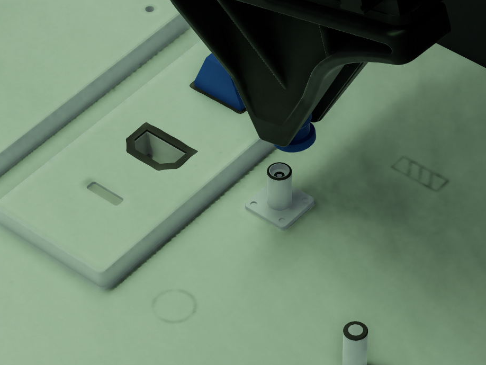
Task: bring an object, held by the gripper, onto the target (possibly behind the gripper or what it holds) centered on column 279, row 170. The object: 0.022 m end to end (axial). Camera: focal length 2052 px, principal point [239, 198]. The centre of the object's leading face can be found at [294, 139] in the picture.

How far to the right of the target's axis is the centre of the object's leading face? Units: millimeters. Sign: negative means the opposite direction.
5.1
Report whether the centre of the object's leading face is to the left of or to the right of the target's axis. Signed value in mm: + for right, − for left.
5.1
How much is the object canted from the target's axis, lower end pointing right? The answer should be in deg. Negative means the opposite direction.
5
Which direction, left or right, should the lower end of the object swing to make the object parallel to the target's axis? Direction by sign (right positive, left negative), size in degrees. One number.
-5
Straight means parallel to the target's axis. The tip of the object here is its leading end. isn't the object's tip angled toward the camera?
yes
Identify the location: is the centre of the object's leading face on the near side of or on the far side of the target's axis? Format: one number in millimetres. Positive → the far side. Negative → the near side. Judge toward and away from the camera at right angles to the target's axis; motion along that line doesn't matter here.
5.8
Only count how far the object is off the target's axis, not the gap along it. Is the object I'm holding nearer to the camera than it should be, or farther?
It's farther than it should be.
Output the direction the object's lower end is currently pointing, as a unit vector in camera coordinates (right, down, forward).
[0.11, 0.76, 0.64]
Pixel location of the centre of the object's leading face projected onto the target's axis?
[279, 151]
